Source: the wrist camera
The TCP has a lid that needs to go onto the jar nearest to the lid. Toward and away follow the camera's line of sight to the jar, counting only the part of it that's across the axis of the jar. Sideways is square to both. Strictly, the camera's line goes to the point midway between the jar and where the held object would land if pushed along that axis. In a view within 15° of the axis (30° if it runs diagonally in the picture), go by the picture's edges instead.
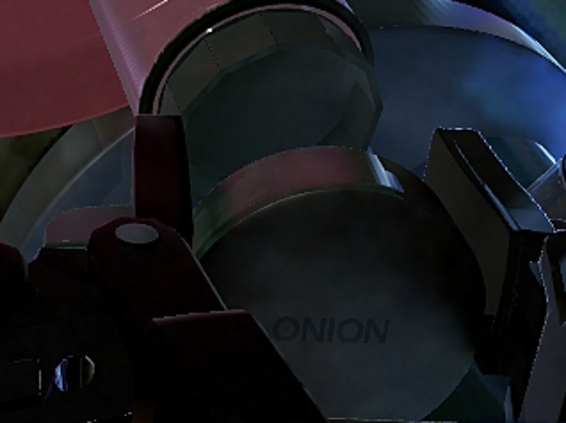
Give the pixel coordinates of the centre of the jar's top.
(278, 133)

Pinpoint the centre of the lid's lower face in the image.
(313, 280)

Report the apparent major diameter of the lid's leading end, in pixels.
296 px

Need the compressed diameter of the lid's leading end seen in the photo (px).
252 px

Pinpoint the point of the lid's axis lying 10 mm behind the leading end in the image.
(326, 317)

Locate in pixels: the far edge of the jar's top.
(311, 198)

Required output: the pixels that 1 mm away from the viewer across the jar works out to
4.2

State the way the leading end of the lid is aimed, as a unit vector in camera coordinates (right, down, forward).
[-0.04, -0.41, 0.91]

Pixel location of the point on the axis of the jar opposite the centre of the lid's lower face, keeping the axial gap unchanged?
(351, 264)

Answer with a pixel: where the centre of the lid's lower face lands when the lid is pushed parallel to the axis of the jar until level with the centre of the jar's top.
(245, 147)

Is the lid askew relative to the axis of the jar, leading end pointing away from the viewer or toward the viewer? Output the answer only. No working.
Away

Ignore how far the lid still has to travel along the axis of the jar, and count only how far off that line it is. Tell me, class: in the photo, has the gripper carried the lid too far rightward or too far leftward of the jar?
It has carried it too far leftward.

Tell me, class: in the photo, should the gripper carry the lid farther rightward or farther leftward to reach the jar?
It should carry it farther rightward.

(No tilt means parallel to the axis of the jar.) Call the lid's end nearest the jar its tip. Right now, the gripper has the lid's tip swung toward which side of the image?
Right

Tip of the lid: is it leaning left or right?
Right.

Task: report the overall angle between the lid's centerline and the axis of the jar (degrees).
22 degrees
